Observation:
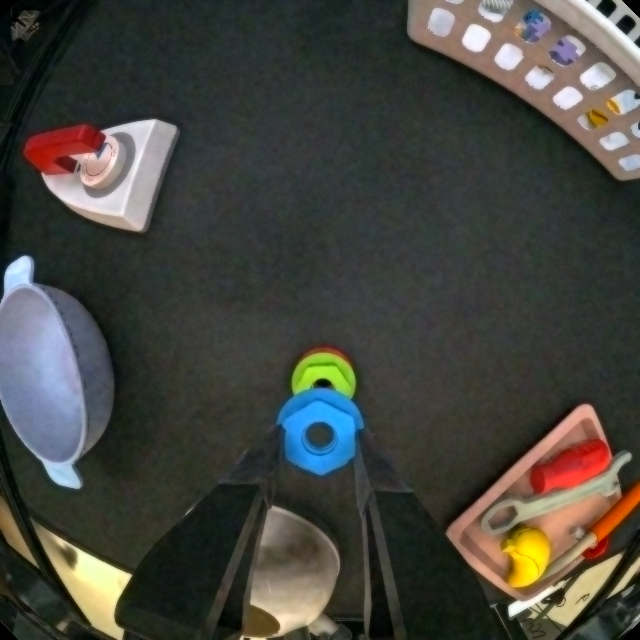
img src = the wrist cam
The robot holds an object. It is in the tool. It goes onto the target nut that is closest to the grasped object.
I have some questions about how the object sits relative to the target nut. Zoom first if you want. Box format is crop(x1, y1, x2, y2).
crop(220, 330, 410, 520)
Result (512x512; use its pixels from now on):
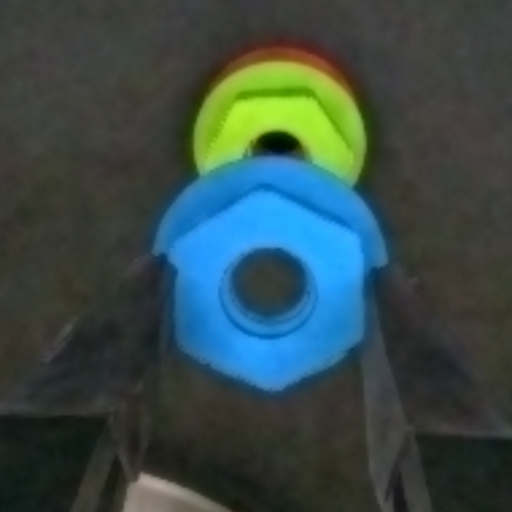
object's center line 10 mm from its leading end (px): (268, 287)
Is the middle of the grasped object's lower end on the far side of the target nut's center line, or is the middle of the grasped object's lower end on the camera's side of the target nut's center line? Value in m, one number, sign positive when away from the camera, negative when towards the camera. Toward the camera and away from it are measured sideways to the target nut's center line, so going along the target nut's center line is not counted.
0.0060
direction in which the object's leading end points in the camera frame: [0.01, 0.13, 0.99]
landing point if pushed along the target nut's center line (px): (276, 194)
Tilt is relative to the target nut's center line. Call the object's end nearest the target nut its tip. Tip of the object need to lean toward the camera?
Yes
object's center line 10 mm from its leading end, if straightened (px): (266, 301)
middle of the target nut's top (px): (277, 163)
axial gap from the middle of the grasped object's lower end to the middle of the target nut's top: 0.0346 m
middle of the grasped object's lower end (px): (269, 270)
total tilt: 11 degrees
